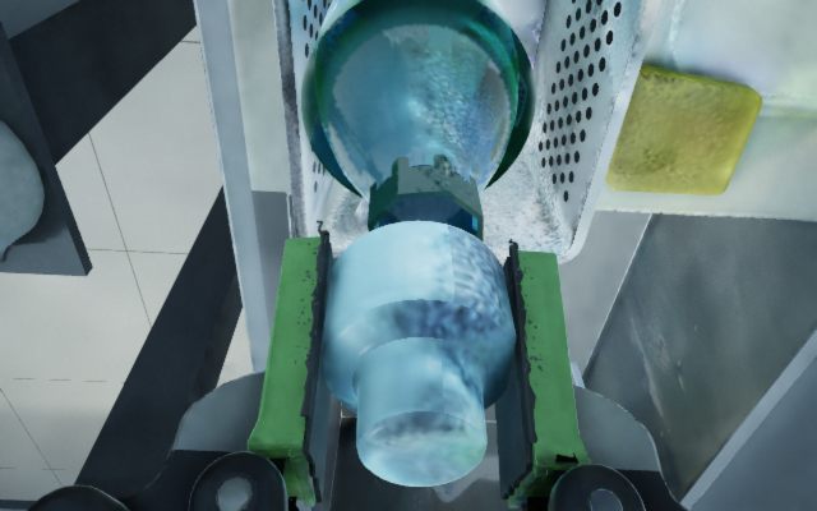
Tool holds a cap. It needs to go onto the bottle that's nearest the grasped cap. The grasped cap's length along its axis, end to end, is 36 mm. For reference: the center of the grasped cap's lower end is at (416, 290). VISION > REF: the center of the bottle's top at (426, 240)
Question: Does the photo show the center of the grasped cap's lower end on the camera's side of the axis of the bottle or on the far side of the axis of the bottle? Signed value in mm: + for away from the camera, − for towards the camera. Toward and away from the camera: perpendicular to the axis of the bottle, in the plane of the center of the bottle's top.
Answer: -7.0

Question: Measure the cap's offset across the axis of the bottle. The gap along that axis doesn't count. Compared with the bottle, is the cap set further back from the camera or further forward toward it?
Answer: Further forward

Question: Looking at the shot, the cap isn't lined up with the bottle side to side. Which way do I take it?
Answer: Right

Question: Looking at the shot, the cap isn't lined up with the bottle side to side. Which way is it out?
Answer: Left

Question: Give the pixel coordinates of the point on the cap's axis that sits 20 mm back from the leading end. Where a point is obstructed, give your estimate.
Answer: (419, 370)

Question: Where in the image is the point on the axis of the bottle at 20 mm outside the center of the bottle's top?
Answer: (430, 297)

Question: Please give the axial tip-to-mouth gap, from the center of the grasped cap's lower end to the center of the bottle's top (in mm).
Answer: 25.3

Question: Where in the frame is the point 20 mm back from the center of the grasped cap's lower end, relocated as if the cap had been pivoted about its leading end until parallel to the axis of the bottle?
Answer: (419, 371)

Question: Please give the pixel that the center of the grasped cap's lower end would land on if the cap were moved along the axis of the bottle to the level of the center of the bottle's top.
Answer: (414, 217)
